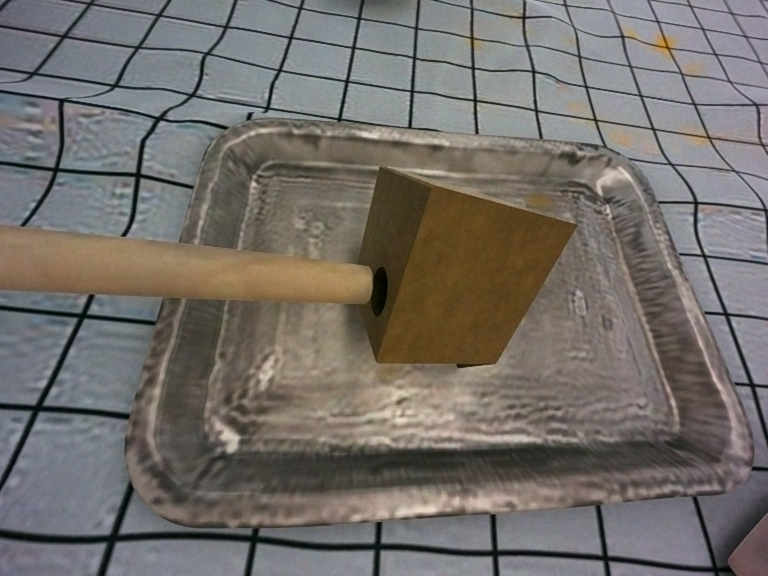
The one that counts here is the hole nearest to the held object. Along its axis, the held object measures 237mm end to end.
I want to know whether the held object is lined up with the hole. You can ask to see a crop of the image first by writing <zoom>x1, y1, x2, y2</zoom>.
<zoom>220, 180, 420, 380</zoom>
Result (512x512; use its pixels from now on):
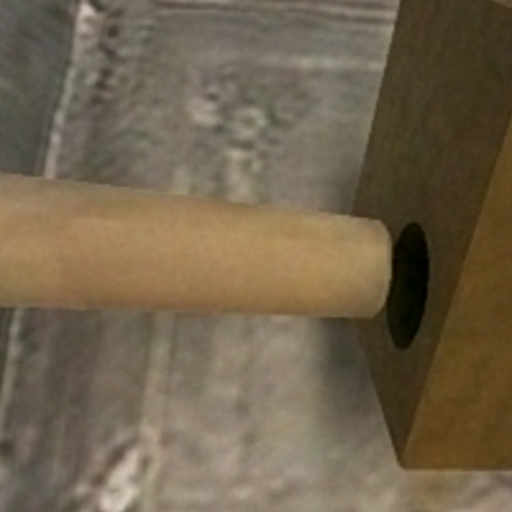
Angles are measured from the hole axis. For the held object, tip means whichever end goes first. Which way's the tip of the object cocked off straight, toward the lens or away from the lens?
Toward
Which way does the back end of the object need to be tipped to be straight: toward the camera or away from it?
The back end needs to be tipped toward the camera.
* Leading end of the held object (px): (382, 270)
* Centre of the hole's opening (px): (405, 285)
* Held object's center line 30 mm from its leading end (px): (110, 246)
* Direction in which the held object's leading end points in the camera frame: [0.96, 0.08, 0.27]
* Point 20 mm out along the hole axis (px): (234, 267)
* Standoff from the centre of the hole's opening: 2.9 mm
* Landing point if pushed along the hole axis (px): (405, 272)
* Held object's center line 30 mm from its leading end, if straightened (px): (108, 239)
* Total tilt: 5 degrees
